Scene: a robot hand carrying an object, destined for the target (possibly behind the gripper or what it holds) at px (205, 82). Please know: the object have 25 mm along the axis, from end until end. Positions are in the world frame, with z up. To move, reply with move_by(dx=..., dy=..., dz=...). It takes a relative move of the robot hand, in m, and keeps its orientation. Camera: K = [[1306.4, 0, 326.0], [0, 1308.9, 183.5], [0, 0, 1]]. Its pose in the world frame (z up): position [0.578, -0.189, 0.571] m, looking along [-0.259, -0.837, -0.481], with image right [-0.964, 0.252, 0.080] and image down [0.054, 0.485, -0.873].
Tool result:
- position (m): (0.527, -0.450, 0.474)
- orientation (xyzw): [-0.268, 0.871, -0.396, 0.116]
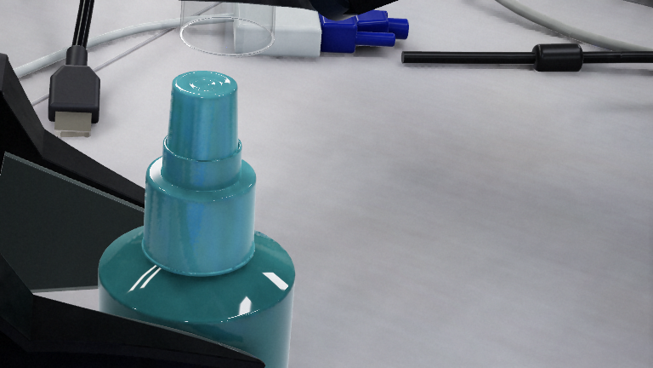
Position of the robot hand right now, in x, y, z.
(0.527, -0.450, 0.474)
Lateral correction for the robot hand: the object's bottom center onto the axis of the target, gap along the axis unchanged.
move_by(dx=0.004, dy=-0.001, dz=0.000)
